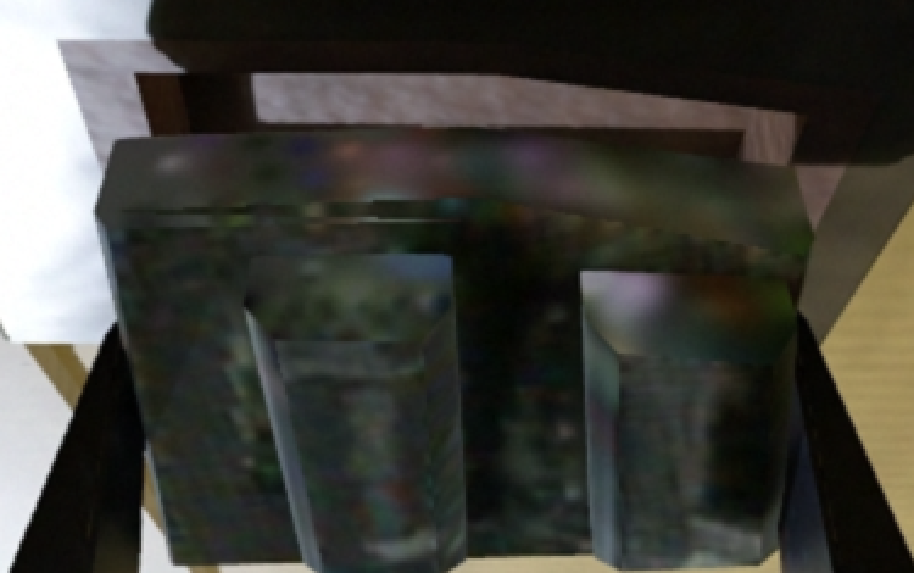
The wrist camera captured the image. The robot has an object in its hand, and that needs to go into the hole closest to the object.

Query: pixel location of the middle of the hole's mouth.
(467, 211)

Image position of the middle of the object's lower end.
(459, 317)

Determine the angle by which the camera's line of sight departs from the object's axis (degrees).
44.0 degrees

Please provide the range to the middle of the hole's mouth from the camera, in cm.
13.1 cm

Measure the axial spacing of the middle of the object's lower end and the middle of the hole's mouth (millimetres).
10.7 mm

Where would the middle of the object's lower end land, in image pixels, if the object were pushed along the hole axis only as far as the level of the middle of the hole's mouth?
(460, 211)

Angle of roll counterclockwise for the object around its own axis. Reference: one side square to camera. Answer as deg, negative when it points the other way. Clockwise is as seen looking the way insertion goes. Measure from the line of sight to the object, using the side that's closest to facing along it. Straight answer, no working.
-0.6

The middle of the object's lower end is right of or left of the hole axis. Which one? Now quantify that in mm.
Left, 0.7 mm

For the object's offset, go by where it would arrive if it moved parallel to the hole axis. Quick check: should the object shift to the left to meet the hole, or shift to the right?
It should shift to the right.

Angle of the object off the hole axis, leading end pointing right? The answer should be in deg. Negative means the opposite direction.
-0.9

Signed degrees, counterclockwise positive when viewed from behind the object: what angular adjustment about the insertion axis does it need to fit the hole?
-2.3

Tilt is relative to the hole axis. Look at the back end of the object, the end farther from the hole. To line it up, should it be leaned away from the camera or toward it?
Away

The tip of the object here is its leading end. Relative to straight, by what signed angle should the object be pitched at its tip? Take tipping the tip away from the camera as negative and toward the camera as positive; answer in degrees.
+20.7°
